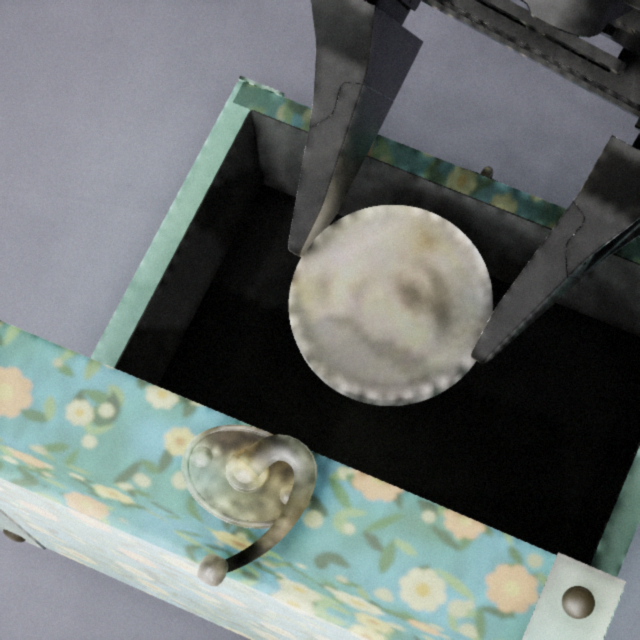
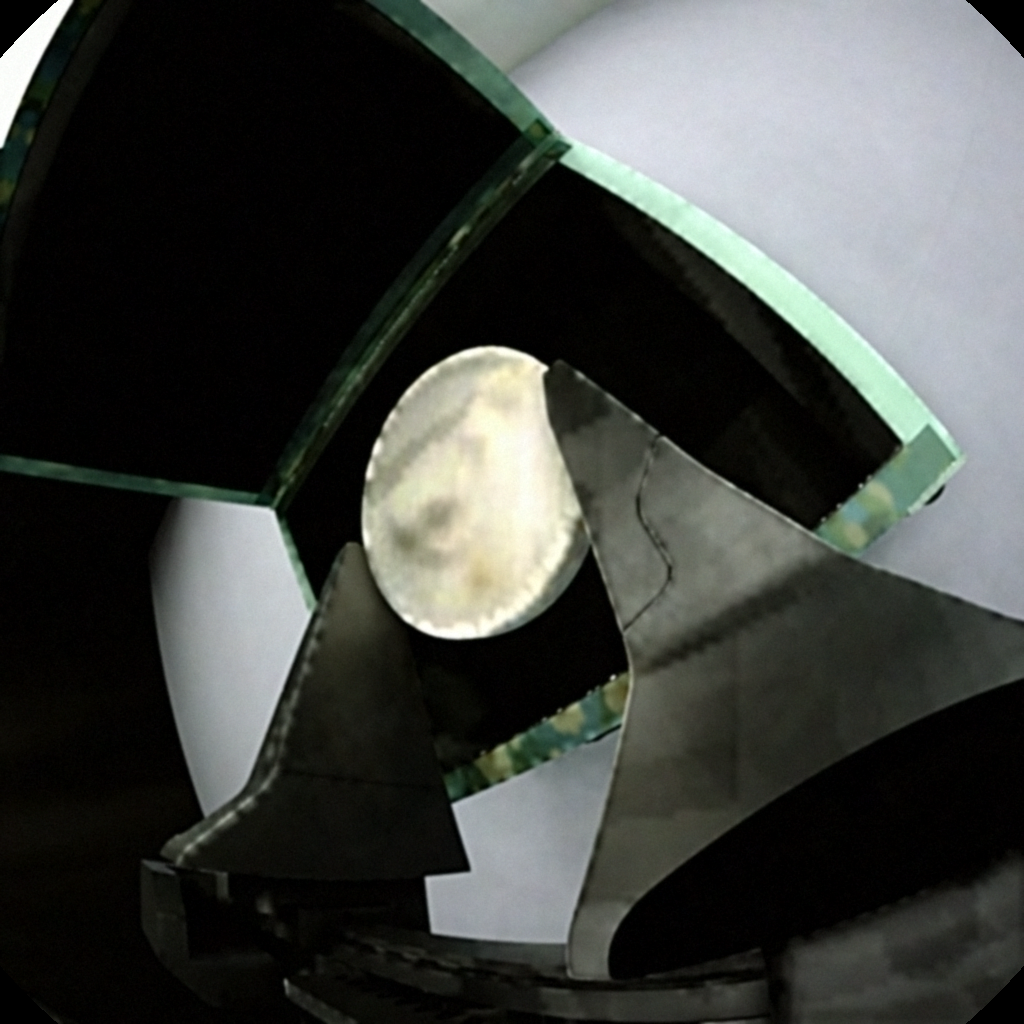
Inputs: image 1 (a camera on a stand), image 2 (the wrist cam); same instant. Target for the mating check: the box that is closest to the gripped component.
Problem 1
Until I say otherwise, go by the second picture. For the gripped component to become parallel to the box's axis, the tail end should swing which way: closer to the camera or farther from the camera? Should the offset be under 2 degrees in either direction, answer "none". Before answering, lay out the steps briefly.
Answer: If it were straight, the gripped component would be seen about 39° from end-on
It's seen about 43° from end-on
Its tail end leans 43 - 39 = 4° farther from the camera, so its leading end points closer to the camera
Answer: closer
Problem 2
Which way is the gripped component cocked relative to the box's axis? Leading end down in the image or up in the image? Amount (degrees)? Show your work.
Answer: Leading end at [478, 493]
10 mm back along its center line: [443, 484]
If it were straight, that would be at [444, 489]
The difference has a component of 4.8 px up in the image
At about 5.38 px/mm, that's 4.8 / 5.38 = 0.9 mm
Its tail end leans asin(0.9 / 10) = 5° that way, so its leading end points down in the image
Answer: down, 5 degrees
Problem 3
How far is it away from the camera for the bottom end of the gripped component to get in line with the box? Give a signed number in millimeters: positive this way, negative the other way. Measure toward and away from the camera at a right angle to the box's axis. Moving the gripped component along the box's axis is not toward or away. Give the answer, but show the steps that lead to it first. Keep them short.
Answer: The second picture: leading end at [478, 493], box at [470, 489]
The first picture: leading end at [391, 309], box at [400, 349]
Let g be the gap along the axis, d the offset away from the second picture's camera, and s the offset downward in the second picture
s ≈ 0.7 mm
In the second picture it looks -1.7 mm out along the axis: 0.65 g + 0.76 d = -1.7
In the first picture it looks 11.3 mm out along the axis: 0.35 g - 0.88 d + 0.32 s = 11.3
Solving: g = 8.3 mm, d = -9.3 mm
Answer: 9.3
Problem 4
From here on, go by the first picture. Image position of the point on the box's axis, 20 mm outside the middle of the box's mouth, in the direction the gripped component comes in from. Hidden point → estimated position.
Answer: [400, 324]
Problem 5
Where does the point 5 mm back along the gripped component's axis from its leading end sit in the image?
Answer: [390, 304]
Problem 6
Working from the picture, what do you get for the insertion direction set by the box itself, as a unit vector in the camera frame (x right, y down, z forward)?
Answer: [0.04, 0.36, 0.93]
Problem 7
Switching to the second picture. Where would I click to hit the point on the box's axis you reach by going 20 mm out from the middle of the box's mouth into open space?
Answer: [406, 480]
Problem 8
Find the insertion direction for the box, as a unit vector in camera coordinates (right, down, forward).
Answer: [0.57, 0.05, 0.82]
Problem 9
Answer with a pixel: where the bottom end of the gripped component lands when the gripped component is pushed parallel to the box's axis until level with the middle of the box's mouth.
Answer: [502, 497]
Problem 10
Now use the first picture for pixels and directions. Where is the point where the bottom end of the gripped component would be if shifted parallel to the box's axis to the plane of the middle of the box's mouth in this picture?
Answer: [391, 320]
